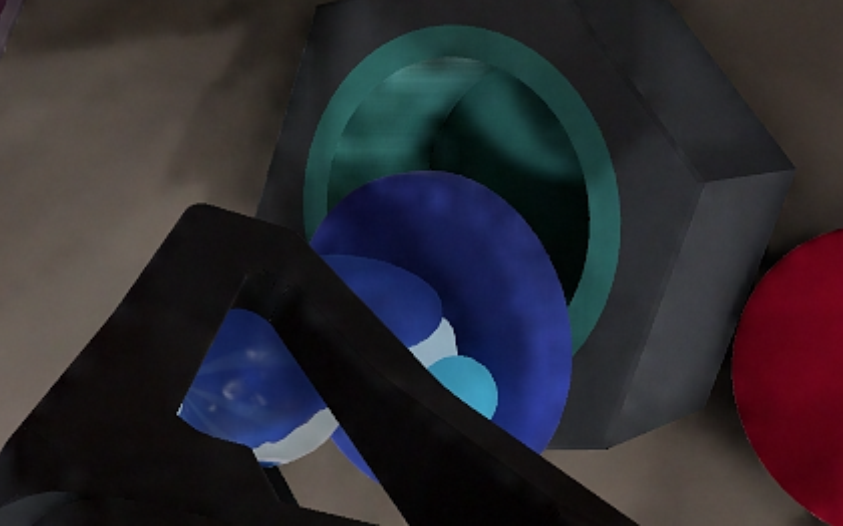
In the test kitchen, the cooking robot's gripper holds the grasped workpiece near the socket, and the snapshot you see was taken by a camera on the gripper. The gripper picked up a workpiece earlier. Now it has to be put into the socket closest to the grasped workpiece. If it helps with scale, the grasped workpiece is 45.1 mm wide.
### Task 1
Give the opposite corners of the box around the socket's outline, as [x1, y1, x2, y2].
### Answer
[326, 57, 589, 369]
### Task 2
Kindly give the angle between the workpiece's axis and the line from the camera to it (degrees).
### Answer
40°
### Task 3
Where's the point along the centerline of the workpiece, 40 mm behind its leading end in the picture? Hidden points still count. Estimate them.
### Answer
x=229, y=381
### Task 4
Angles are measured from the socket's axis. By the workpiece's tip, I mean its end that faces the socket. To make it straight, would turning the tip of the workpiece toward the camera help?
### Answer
No
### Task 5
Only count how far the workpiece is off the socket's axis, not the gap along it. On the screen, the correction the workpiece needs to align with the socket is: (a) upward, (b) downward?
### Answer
(a) upward
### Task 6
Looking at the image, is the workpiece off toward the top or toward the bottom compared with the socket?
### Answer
It's off toward the bottom of the image.
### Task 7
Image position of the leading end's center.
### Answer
x=438, y=331
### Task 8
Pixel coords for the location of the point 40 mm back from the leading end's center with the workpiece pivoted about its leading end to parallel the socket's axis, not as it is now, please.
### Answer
x=250, y=378
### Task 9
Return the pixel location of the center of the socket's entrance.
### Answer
x=450, y=214
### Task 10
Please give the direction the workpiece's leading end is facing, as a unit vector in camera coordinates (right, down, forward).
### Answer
[0.67, -0.05, 0.74]
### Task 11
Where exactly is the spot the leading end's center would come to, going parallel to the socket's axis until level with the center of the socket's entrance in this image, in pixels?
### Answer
x=491, y=318
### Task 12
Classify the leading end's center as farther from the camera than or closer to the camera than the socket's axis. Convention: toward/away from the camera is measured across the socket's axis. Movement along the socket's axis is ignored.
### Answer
closer
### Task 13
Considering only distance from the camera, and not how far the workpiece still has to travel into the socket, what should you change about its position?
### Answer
Move it farther from the camera
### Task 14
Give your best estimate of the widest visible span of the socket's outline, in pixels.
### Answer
314 px
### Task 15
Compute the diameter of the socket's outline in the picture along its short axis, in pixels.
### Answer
260 px
